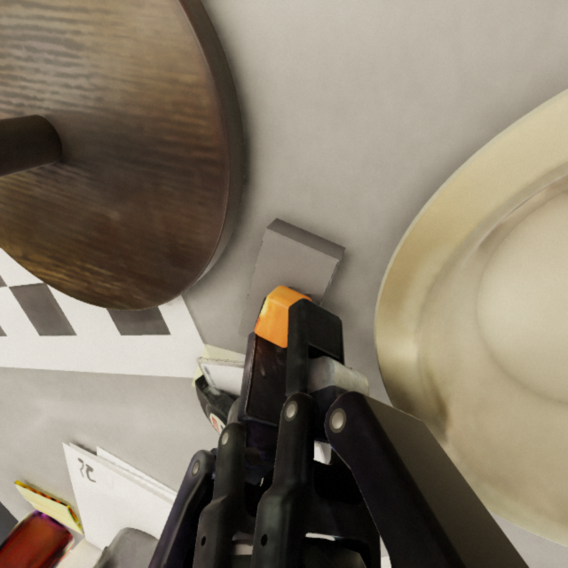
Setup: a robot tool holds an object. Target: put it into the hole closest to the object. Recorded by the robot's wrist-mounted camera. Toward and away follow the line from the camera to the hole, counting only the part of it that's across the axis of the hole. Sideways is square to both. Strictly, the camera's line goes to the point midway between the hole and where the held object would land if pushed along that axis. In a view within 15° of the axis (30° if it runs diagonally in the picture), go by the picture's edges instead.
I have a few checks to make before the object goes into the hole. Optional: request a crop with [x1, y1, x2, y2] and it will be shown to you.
[220, 250, 350, 380]
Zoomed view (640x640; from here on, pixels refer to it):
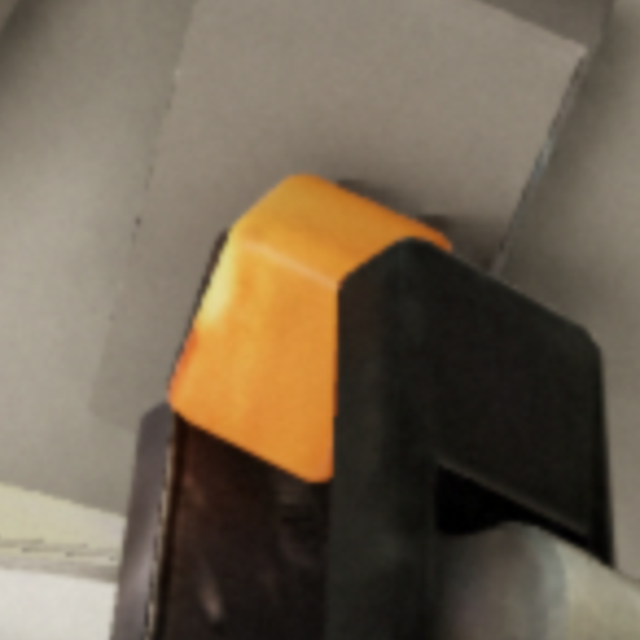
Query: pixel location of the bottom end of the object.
(340, 293)
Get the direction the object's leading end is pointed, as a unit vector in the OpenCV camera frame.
[0.45, -0.35, 0.82]
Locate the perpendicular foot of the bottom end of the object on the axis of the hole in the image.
(270, 364)
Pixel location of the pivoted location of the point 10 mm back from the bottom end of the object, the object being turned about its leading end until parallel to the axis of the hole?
(297, 361)
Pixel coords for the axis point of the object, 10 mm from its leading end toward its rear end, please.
(285, 344)
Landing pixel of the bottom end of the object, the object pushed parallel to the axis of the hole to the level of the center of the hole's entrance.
(350, 277)
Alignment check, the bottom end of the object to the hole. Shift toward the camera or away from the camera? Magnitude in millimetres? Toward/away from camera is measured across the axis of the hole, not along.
away, 11.2 mm
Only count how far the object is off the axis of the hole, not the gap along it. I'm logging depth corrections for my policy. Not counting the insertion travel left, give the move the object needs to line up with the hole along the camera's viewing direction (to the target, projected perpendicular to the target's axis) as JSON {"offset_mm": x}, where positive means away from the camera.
{"offset_mm": 11.2}
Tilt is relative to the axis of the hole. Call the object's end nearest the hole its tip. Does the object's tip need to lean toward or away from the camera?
It needs to lean toward the camera.
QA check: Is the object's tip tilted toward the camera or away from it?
The tip is tilted 4.1° away from the camera.
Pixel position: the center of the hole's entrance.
(280, 348)
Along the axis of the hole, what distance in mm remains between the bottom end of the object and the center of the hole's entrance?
2.5 mm
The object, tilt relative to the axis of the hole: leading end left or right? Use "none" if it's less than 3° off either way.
right
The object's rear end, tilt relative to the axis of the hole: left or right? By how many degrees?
left, 8.7°
